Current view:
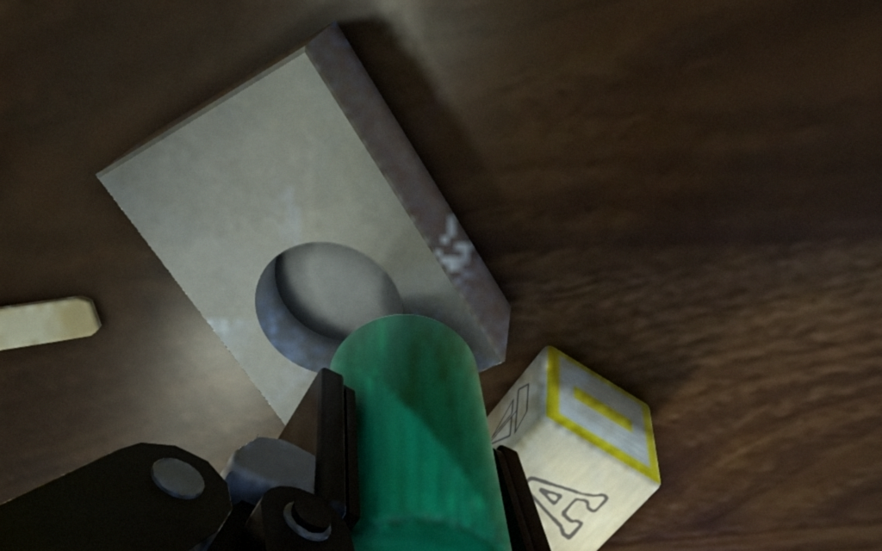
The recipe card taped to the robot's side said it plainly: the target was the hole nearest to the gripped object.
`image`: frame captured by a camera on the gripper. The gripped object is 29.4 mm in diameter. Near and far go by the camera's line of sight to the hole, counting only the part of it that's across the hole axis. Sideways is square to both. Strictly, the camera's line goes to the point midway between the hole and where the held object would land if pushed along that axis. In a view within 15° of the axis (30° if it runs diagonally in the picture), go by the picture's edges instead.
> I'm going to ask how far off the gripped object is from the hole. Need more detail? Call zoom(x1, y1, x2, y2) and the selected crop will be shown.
zoom(210, 71, 690, 551)
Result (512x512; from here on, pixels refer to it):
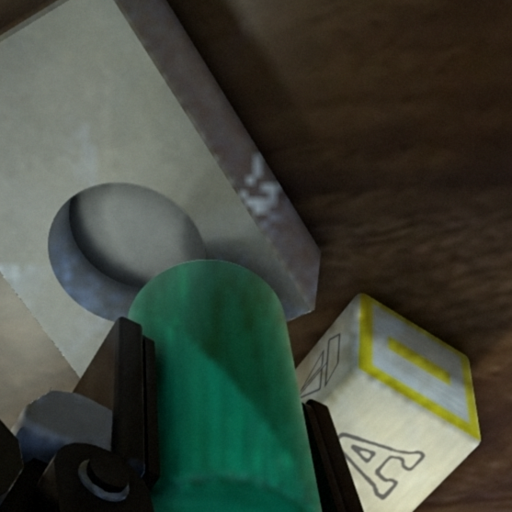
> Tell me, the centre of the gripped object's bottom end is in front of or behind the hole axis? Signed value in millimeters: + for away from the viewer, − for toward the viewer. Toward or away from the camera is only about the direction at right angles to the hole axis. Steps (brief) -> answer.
Leading end at [206, 327], hole at [126, 256]
Gap along the axis ≈ 7.6 mm
Pushed straight in, it lands at [212, 306]
Its miss has a component of 16.6 px away from the viewer
Scale that way ≈ 4.47 px/mm
Offset = 16.6 / 4.47 = 3.7 mm
=> 3.7
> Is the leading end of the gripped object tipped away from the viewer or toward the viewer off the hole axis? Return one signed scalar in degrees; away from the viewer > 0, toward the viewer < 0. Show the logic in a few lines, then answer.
Leading end at [206, 327]
30 mm back along its center line: [210, 427]
If it were straight, that would be at [176, 430]
The difference has a component of 12.4 px toward the viewer
At about 5.04 px/mm, that's 12.4 / 5.04 = 2.5 mm
Its back end leans asin(2.5 / 30) = 5° that way, so its leading end points away from the viewer
=> 5
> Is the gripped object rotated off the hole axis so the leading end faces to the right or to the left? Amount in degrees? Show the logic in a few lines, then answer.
Leading end at [206, 327]
30 mm back along its center line: [210, 427]
If it were straight, that would be at [176, 430]
The difference has a component of 30.7 px to the right
At about 6.35 px/mm, that's 30.7 / 6.35 = 4.8 mm
Its back end leans asin(4.8 / 30) = 9° that way, so its leading end points to the left
=> Left, 9°
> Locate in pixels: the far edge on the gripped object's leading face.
[181, 390]
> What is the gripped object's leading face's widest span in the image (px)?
159 px
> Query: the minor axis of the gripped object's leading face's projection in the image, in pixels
136 px
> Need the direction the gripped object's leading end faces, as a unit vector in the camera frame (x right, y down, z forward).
[-0.06, -0.42, 0.91]
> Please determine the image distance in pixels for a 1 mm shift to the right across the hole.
5.3
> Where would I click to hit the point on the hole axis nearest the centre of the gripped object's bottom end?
[116, 275]
